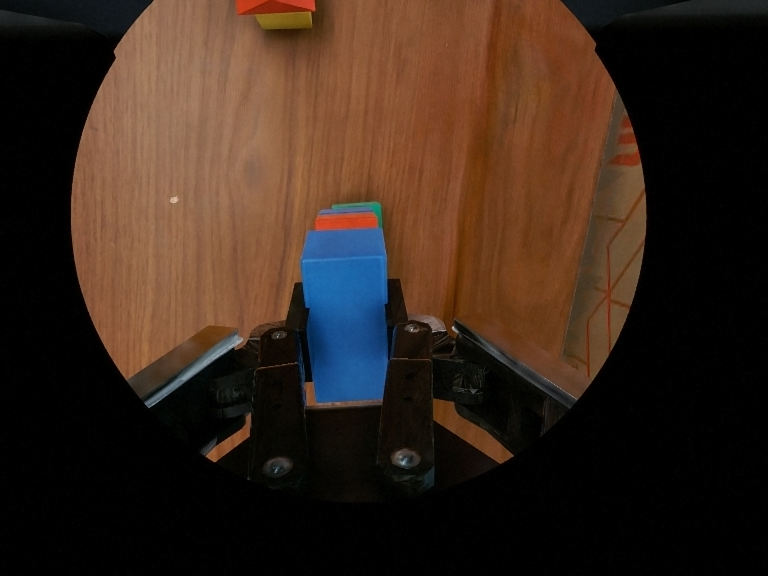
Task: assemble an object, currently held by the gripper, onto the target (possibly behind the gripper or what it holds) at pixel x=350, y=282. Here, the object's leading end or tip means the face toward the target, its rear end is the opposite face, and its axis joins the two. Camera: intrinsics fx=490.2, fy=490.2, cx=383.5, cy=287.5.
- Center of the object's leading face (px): [349, 297]
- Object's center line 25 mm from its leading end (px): [349, 329]
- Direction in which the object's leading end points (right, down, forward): [-0.06, -0.44, 0.90]
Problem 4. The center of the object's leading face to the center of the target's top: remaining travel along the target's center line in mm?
Can't tell exactly when looking along the axis: roughly 11 to 35 mm. A side view would settle it.
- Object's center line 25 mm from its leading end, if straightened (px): [350, 314]
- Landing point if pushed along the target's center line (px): [348, 282]
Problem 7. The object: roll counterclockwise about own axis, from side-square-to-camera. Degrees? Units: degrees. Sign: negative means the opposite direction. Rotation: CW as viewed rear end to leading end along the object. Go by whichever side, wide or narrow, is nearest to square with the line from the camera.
3.8
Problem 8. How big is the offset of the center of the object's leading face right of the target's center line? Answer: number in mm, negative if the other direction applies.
-0.7
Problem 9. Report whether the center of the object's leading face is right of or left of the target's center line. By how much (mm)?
Left, 0.7 mm
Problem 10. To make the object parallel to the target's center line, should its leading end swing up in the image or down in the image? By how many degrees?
Down, 12.9°
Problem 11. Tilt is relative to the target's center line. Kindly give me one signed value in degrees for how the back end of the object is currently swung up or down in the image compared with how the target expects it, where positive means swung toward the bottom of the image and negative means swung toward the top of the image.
+12.9°
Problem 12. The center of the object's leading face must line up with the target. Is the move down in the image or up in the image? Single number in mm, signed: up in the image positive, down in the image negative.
-0.2
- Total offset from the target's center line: 0.7 mm
